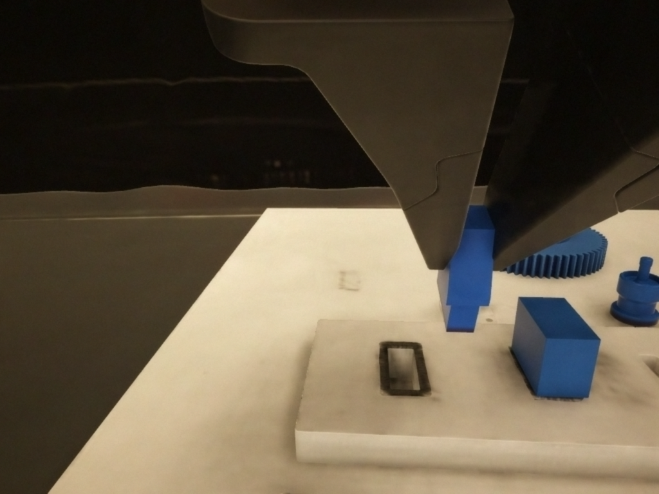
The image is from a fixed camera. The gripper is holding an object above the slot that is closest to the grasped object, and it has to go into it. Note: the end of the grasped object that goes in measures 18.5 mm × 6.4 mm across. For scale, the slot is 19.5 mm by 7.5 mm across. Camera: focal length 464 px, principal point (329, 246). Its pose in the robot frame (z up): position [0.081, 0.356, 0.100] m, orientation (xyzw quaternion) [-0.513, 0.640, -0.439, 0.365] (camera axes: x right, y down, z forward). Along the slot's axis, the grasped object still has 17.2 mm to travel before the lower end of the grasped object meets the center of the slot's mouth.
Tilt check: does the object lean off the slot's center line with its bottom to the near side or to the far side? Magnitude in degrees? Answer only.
far side, 15.7°
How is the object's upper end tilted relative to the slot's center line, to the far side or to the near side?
near side
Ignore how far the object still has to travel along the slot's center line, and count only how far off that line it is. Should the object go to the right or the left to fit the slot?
It should go to the left.
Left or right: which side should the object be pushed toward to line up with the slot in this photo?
left
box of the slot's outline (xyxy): [387, 345, 421, 390]
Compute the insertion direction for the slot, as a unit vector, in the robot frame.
[0.00, 0.00, -1.00]
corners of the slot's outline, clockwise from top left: (387, 345), (413, 346), (421, 390), (389, 389)
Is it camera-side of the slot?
No.
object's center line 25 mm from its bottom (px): (469, 222)
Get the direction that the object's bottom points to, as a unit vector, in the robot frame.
[0.27, -0.06, -0.96]
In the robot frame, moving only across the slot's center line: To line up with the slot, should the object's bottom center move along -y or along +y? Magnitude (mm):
+y, 12 mm
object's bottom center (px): (454, 305)
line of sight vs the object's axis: 47.8°
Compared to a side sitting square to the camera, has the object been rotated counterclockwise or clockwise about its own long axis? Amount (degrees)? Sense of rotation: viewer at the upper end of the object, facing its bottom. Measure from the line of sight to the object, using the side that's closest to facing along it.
counterclockwise, 15.5°
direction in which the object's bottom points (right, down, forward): [0.02, 0.81, 0.59]
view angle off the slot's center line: 55.5°
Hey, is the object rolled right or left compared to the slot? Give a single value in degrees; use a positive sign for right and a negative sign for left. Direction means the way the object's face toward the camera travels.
0.8
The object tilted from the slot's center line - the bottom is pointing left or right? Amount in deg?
left, 3.2°
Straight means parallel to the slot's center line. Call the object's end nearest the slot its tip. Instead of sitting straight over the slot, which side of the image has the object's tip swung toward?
Left
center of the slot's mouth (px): (402, 366)
